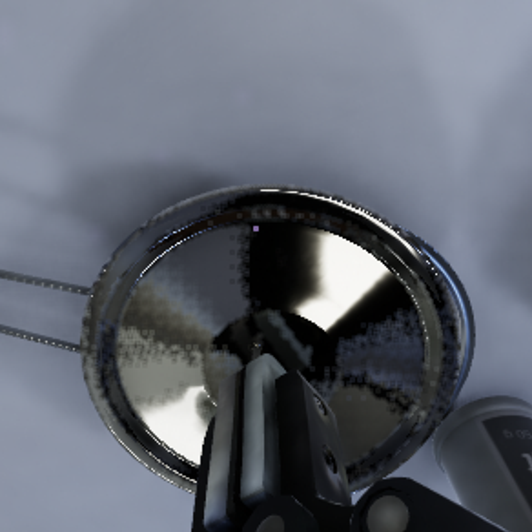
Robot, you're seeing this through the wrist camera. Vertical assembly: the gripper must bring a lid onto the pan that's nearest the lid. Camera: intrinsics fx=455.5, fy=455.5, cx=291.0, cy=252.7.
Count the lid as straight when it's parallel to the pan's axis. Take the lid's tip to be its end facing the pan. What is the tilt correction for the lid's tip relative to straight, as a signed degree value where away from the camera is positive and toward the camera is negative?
-7°
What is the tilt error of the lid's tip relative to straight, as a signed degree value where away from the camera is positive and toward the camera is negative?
+7°
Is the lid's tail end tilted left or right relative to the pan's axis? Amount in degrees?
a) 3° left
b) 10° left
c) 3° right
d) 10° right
a
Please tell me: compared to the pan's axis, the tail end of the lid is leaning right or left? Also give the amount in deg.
left, 3°
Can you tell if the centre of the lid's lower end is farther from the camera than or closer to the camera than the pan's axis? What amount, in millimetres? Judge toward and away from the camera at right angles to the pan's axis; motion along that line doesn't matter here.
closer, 8.9 mm
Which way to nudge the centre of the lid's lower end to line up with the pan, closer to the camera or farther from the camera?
farther
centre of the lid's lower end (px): (283, 361)
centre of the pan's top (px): (303, 369)
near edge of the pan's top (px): (286, 206)
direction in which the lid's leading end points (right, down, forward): [-0.01, -0.36, 0.93]
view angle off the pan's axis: 42°
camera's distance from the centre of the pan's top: 13.5 cm
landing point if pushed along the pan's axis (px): (282, 347)
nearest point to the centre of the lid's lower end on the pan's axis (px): (306, 384)
